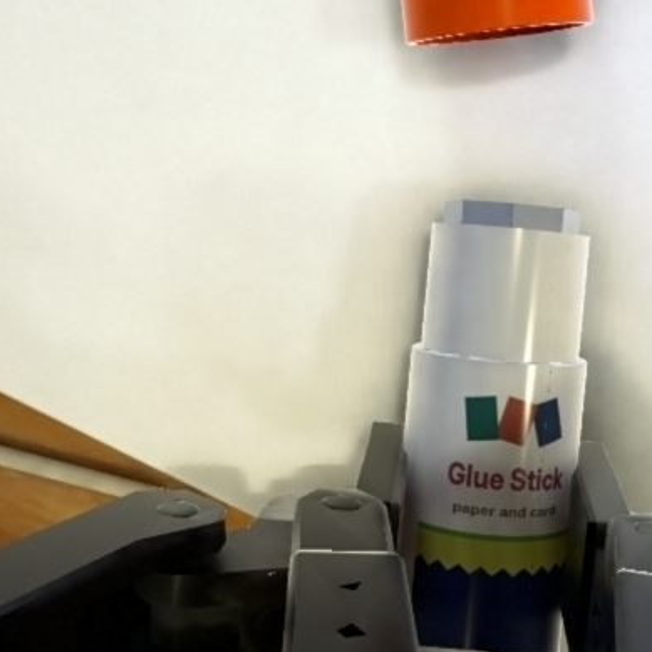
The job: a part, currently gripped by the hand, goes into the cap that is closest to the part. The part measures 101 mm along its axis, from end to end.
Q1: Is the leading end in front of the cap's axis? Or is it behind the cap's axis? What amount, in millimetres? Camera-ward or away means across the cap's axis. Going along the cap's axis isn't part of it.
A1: Can't tell exactly from this view: probably between 11.0 mm in front and 11.0 mm behind. A closer look or another angle would help.
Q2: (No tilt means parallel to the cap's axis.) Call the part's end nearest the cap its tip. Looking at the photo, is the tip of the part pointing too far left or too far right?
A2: It's pointing too far right.
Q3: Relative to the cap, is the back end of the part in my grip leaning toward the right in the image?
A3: No
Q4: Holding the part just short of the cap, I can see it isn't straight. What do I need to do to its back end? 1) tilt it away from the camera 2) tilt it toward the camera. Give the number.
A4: 1
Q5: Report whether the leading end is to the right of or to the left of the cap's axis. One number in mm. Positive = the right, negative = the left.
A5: -0.4
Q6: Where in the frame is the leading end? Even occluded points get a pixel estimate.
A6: (512, 206)
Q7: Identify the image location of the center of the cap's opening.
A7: (499, 34)
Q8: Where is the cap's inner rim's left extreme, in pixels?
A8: (413, 44)
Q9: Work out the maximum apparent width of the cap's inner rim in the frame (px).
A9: 173
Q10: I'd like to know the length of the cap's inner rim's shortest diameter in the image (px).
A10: 9
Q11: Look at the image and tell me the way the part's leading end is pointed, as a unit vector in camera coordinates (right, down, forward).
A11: [0.09, -0.99, -0.05]
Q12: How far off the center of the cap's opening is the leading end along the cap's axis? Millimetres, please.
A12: 25.9 mm
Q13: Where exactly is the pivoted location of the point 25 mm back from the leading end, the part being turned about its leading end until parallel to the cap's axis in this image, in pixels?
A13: (527, 361)
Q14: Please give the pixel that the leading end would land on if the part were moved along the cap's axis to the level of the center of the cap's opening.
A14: (496, 35)
